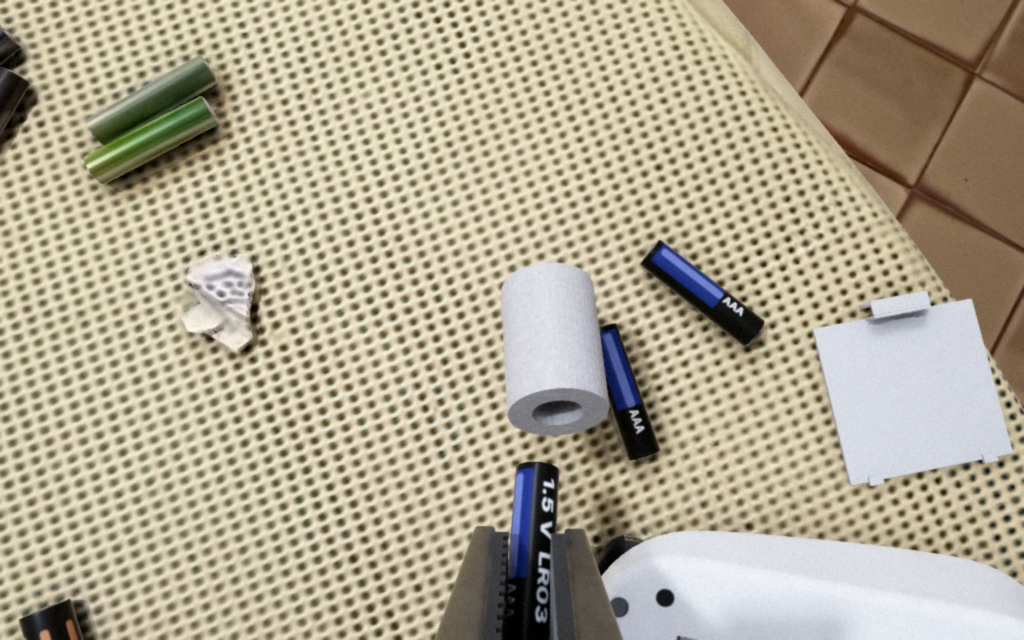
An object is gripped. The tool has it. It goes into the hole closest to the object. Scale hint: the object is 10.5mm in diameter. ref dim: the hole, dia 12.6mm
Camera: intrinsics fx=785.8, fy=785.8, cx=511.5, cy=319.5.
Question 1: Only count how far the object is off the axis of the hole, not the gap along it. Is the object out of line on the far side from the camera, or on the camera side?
On the far side from the camera, 7 mm.
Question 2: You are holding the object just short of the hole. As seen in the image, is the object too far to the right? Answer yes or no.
No
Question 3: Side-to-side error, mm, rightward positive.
-6 mm
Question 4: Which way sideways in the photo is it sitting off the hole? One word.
left
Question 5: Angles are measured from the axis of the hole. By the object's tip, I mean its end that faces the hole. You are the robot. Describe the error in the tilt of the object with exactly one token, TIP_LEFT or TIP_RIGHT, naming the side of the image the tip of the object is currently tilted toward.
TIP_RIGHT
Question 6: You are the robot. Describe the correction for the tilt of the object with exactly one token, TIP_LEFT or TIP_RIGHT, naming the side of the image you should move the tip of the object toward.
TIP_LEFT
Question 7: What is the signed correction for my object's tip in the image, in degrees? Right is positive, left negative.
-8°
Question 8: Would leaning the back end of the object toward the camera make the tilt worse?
No
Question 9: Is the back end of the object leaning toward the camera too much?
No
